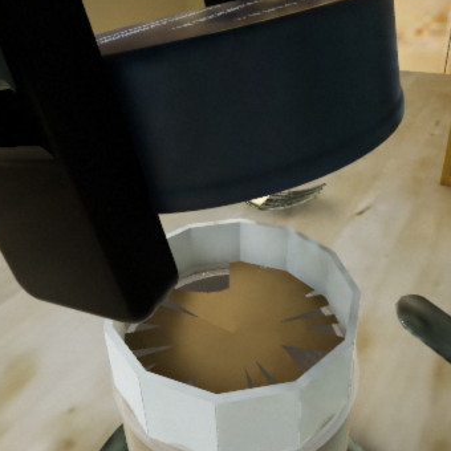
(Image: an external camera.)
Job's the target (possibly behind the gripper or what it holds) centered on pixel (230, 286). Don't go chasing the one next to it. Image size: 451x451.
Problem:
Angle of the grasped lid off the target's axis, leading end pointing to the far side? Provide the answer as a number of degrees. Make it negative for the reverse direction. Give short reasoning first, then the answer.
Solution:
If it were straight, the grasped lid would be seen about 70° from end-on
It's seen about 72° from end-on
Its tail end leans 72 - 70 = 2° to the far side, so its leading end points to the near side
Answer: -2

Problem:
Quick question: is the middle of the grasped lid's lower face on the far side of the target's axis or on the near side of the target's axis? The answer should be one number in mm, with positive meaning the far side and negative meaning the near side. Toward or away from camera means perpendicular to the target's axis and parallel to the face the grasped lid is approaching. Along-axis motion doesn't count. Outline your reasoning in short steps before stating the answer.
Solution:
Leading end at (221, 125), target at (230, 286)
Gap along the axis ≈ 31.1 mm
Pushed straight on, it lands at (228, 285)
Its miss has a component of 1.0 px to the far side
Scale that way ≈ 3.75 px/mm
Offset = 1.0 / 3.75 = 0.3 mm
Answer: 0.3

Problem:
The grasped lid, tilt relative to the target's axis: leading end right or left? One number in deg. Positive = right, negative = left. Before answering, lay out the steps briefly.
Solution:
Leading end at (221, 125)
10 mm back along its center line: (206, 61)
If it were straight, that would be at (218, 60)
The difference has a component of 11.3 px left
At about 6.93 px/mm, that's 11.3 / 6.93 = 1.6 mm
Its tail end leans asin(1.6 / 10) = 9° that way, so its leading end points right
Answer: 9

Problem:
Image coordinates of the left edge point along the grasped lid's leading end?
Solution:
(60, 158)

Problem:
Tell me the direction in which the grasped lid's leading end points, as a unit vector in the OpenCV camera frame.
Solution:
[0.21, 0.91, 0.37]
